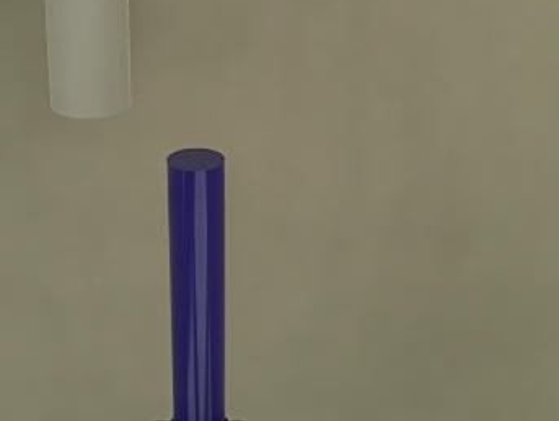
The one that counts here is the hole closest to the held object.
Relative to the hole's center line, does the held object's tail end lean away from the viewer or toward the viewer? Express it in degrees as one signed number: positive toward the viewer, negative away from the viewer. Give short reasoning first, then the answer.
Leading end at [195, 159]
30 mm back along its center line: [198, 388]
If it were straight, that would be at [195, 387]
The difference has a component of 1.5 px toward the viewer
At about 5.28 px/mm, that's 1.5 / 5.28 = 0.3 mm
Its tail end leans asin(0.3 / 30) = 1° that way, so its leading end points away from the viewer
So: 1
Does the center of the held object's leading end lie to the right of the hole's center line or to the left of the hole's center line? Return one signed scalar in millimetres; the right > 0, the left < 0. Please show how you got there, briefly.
Leading end at [195, 159], hole at [91, 104]
Gap along the axis ≈ 5.7 mm
Pushed straight in, it lands at [195, 107]
Its miss has a component of 104.7 px to the right
Scale that way ≈ 9.93 px/mm
Offset = 104.7 / 9.93 = 10.5 mm
So: 10.5
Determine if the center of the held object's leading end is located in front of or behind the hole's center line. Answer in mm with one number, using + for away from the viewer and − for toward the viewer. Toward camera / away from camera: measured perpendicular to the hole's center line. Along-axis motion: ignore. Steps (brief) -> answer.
Leading end at [195, 159], hole at [91, 104]
Gap along the axis ≈ 5.7 mm
Pushed straight in, it lands at [195, 107]
Its miss has a component of 5.7 px toward the viewer
Scale that way ≈ 3.39 px/mm
Offset = 5.7 / 3.39 = 1.7 mm
So: -1.7
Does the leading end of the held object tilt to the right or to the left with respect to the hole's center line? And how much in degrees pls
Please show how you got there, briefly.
Leading end at [195, 159]
30 mm back along its center line: [198, 388]
If it were straight, that would be at [195, 387]
The difference has a component of 3.8 px to the right
At about 8.35 px/mm, that's 3.8 / 8.35 = 0.5 mm
Its tail end leans asin(0.5 / 30) = 1° that way, so its leading end points to the left
So: 1 degree left
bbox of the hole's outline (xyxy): [57, 93, 124, 115]
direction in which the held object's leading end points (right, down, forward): [-0.02, -0.94, -0.34]
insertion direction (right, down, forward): [-0.01, -0.94, -0.34]
